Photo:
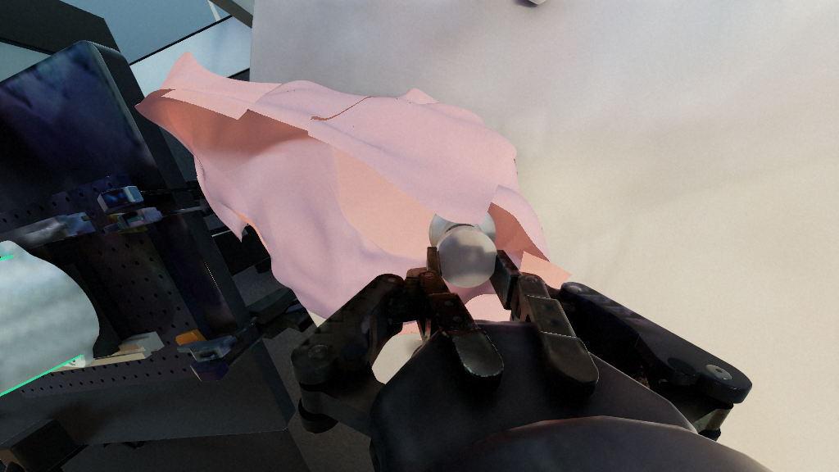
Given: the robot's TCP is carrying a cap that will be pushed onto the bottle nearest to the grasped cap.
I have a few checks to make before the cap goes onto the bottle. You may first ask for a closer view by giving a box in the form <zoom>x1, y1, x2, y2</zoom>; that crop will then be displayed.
<zoom>430, 190, 530, 290</zoom>
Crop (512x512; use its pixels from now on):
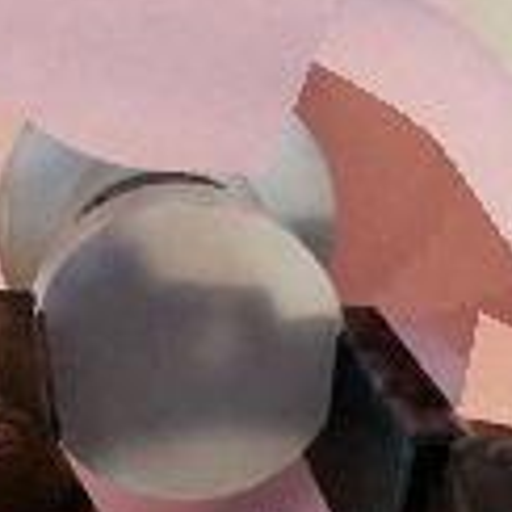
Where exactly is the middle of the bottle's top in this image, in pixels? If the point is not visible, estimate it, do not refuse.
(165, 274)
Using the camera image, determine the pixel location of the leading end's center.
(175, 327)
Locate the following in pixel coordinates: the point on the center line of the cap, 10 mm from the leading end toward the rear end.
(184, 350)
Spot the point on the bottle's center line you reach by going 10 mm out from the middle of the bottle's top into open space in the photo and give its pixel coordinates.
(168, 296)
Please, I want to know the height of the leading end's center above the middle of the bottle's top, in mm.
16 mm
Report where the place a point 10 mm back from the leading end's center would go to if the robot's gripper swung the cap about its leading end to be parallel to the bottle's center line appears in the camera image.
(178, 354)
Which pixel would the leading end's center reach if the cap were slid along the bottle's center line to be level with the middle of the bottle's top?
(170, 291)
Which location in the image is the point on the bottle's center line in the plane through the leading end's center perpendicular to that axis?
(170, 309)
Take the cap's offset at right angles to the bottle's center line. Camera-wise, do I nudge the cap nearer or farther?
nearer
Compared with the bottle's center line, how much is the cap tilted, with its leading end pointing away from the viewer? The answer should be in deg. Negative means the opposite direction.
+2
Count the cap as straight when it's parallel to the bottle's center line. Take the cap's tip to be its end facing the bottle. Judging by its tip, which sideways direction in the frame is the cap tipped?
Left
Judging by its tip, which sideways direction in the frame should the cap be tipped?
Right
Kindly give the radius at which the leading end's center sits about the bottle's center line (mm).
3 mm
